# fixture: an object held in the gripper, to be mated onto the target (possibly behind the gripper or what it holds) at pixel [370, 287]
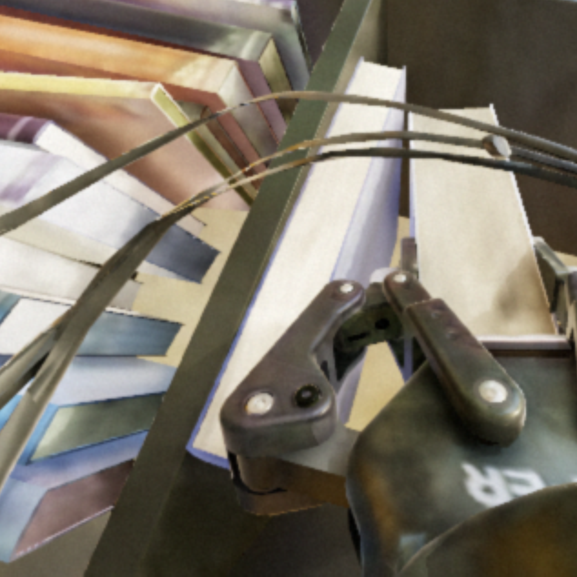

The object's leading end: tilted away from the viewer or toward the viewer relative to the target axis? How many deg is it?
0 deg

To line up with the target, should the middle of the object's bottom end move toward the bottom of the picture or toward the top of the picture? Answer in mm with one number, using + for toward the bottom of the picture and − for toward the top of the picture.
-21.0

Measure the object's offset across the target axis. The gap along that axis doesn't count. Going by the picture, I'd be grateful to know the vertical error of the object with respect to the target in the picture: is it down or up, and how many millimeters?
Down, 21.0 mm

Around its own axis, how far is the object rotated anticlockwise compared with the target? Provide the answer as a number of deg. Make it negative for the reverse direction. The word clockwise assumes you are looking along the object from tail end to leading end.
-9

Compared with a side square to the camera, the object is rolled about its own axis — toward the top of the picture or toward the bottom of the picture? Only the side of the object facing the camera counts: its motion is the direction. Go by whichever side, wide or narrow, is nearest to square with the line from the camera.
up

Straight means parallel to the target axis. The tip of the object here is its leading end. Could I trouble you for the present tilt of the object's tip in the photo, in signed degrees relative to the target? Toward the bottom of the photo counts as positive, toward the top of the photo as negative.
+15°

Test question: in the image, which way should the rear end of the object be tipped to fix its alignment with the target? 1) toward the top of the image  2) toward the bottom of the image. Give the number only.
2
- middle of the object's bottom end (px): [414, 328]
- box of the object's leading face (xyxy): [408, 104, 431, 541]
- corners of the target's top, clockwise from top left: [406, 62], [397, 238], [348, 422], [266, 476]
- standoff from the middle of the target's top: 39.9 mm
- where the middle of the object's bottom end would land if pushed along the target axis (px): [360, 314]
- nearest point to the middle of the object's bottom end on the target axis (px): [420, 299]
